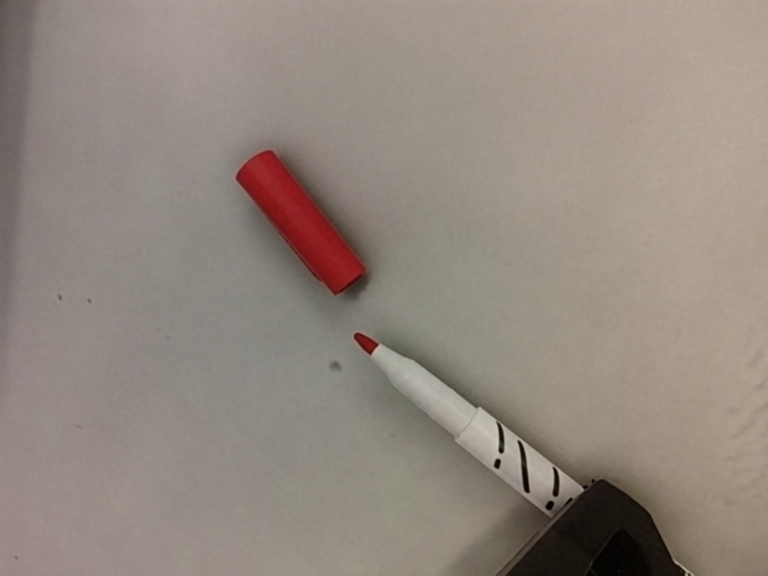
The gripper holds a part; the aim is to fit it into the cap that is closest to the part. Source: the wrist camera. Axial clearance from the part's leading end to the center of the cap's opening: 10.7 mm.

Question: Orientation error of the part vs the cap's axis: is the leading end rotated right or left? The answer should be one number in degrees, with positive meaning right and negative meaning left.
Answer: -12
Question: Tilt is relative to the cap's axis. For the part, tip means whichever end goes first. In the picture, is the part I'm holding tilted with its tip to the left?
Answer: Yes
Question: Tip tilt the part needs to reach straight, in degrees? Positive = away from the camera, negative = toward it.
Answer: -8°
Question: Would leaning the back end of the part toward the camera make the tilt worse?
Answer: Yes
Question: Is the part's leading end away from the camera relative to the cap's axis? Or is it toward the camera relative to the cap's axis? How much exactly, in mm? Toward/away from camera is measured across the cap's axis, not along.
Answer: Can't tell exactly from this view: somewhere between 15.0 mm toward and 4.0 mm away. I'd look again from closer, or from another side.
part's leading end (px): (354, 334)
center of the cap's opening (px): (351, 283)
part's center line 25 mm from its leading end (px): (433, 396)
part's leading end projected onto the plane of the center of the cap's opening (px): (327, 301)
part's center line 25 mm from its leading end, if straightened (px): (417, 410)
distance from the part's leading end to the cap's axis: 8.5 mm
